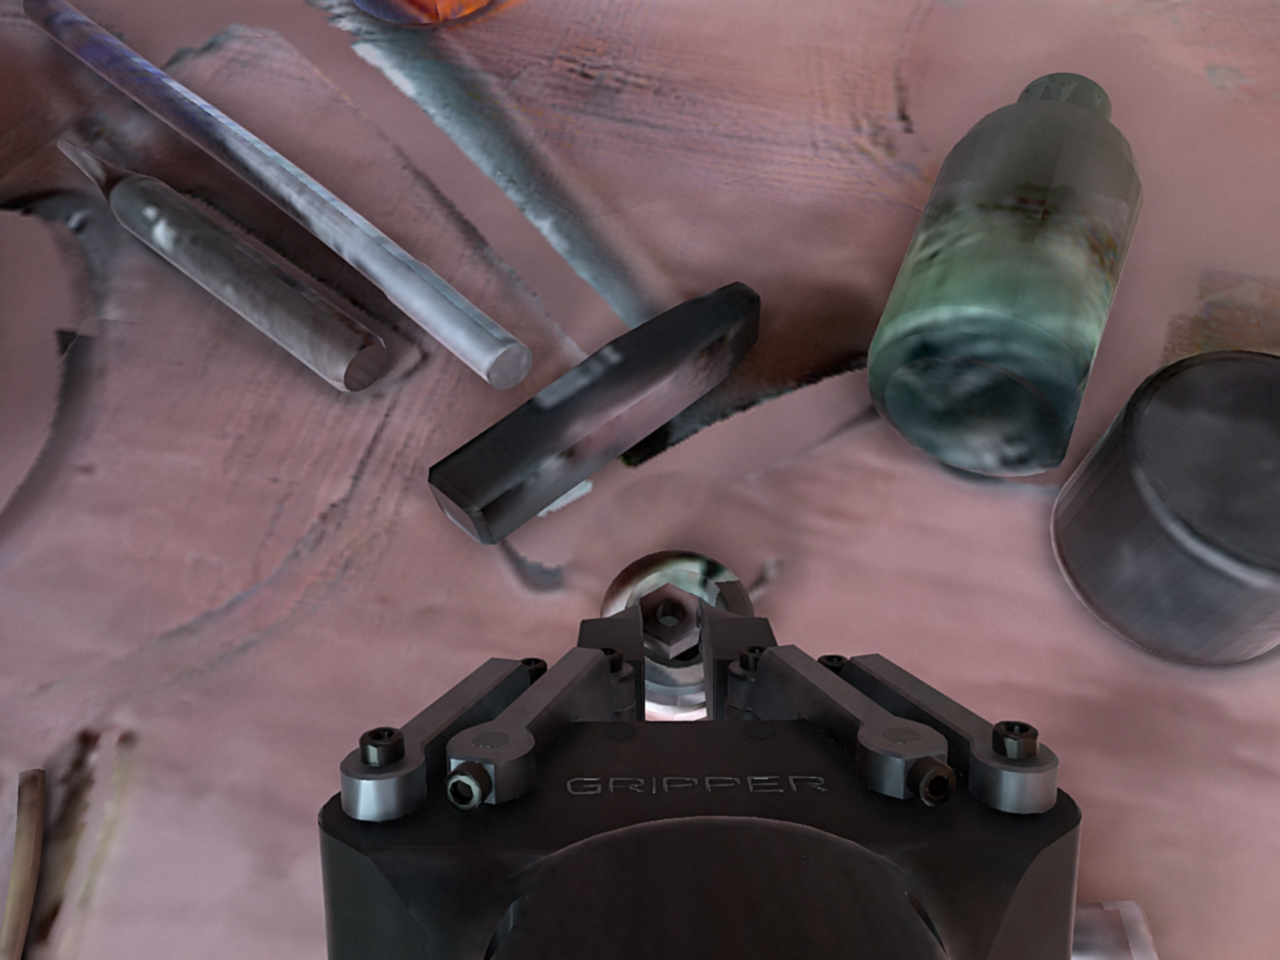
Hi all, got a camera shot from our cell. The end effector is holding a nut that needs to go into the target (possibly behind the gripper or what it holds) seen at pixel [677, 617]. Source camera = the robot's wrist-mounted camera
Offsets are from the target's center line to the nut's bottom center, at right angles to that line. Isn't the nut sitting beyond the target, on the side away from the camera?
No
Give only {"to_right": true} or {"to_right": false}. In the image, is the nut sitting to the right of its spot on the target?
{"to_right": false}
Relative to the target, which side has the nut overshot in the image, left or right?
Left
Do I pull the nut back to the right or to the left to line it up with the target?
right
